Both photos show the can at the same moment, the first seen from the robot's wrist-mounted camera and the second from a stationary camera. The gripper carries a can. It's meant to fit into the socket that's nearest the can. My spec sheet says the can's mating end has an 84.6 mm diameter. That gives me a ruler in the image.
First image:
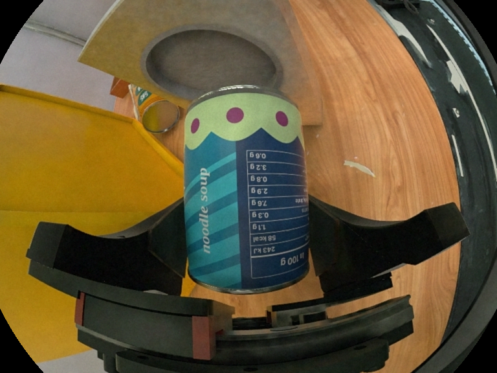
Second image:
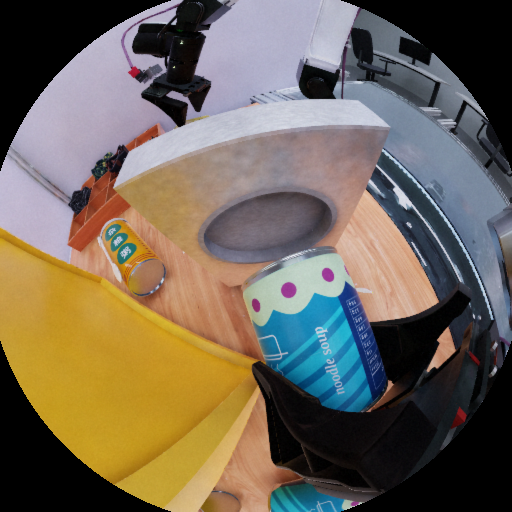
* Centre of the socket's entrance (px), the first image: (209, 75)
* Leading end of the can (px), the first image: (242, 115)
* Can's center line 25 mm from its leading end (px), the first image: (243, 146)
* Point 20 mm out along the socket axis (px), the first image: (204, 101)
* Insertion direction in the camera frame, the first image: [0.09, -1.00, 0.02]
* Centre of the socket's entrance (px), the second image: (270, 236)
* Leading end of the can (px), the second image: (289, 272)
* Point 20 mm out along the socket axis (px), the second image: (276, 263)
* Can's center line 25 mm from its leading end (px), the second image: (301, 300)
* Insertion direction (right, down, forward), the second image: [-0.17, -0.91, 0.39]
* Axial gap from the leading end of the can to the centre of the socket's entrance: 18.8 mm
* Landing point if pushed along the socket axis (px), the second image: (284, 251)
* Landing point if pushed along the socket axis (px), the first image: (245, 93)
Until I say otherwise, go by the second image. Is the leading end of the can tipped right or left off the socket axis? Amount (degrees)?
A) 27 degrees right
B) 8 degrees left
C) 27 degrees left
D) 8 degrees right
B
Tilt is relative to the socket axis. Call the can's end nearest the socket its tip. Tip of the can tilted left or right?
Left
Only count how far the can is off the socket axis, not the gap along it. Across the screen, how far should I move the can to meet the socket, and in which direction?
8.0 mm to the left
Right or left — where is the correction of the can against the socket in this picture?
Left
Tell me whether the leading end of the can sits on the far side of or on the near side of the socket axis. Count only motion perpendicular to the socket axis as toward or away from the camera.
Far side
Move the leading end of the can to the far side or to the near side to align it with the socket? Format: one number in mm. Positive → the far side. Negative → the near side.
-33.1
